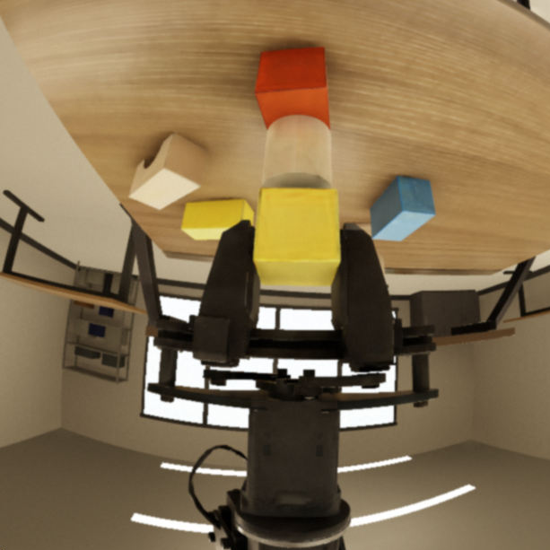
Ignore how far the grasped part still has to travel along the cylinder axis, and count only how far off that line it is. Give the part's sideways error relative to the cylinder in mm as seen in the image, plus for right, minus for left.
+0.7 mm
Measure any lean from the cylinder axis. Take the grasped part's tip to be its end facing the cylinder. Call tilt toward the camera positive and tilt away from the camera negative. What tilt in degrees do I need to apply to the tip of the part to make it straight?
+6°
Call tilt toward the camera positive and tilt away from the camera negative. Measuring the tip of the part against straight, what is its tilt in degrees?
-6°
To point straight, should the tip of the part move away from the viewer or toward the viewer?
toward
